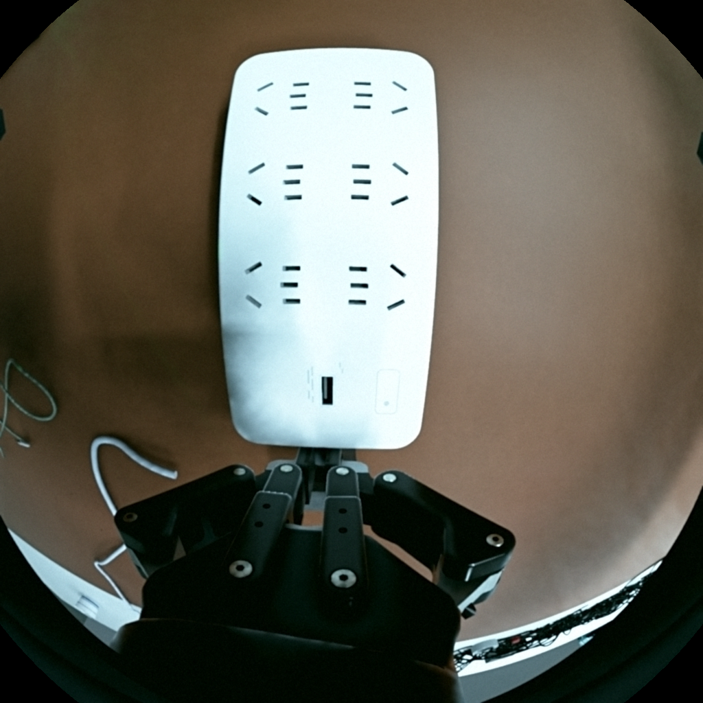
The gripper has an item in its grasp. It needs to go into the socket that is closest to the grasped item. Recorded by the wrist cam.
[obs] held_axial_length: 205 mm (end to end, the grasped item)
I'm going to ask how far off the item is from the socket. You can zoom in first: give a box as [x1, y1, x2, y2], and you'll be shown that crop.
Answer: [270, 390, 380, 500]
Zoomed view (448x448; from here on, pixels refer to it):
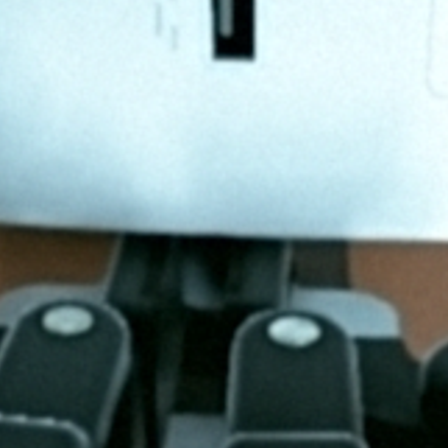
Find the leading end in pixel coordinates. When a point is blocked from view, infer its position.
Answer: (213, 291)
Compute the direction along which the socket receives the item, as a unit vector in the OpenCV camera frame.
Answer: [-0.02, 0.94, 0.35]
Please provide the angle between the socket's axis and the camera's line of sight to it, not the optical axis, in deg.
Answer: 47°
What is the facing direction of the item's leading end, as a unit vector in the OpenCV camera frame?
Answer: [-0.03, 0.96, 0.28]
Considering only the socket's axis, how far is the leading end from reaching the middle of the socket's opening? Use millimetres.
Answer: 9.9 mm
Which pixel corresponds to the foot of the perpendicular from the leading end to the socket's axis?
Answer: (214, 292)
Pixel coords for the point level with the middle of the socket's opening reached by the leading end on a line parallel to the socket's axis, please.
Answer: (215, 346)
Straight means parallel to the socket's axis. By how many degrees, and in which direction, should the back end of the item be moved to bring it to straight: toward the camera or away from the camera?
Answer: 4°, toward the camera
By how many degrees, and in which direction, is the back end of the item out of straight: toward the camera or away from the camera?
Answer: 4°, away from the camera
